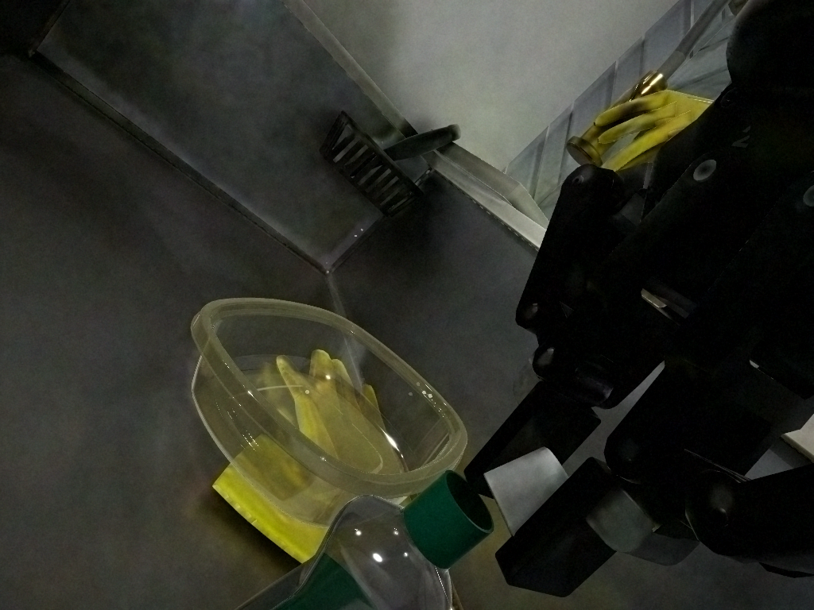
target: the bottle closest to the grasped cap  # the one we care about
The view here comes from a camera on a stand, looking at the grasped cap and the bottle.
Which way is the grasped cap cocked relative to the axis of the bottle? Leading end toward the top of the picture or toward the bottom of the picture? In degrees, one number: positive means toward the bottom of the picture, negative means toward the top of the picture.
-14
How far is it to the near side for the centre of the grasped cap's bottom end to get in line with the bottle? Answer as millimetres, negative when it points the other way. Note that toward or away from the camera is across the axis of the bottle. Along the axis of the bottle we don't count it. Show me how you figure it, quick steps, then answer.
Leading end at (502, 516), bottle at (469, 500)
Gap along the axis ≈ 6.5 mm
Pushed straight on, it lands at (484, 530)
Its miss has a component of 5.6 px to the near side
Scale that way ≈ 1.25 px/mm
Offset = 5.6 / 1.25 = 4.5 mm
Final answer: -4.5
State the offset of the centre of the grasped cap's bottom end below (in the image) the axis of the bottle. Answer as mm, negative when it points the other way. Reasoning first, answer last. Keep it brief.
Leading end at (502, 516), bottle at (469, 500)
Gap along the axis ≈ 6.5 mm
Pushed straight on, it lands at (484, 530)
Its miss has a component of 33.8 px toward the bottom of the picture
Scale that way ≈ 3.98 px/mm
Offset = 33.8 / 3.98 = 8.5 mm
Final answer: 8.5
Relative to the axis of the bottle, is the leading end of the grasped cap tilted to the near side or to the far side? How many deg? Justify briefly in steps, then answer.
If it were straight, the grasped cap would be seen about 72° from end-on
It's seen about 91° from end-on
Its rear end leans 91 - 72 = 19° to the far side, so its leading end points to the near side
Final answer: 19° to the near side
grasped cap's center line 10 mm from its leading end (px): (536, 500)
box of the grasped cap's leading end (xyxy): [483, 473, 523, 561]
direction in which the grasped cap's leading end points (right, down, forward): [-0.91, 0.41, -0.02]
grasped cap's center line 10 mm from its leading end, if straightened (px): (530, 492)
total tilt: 23°
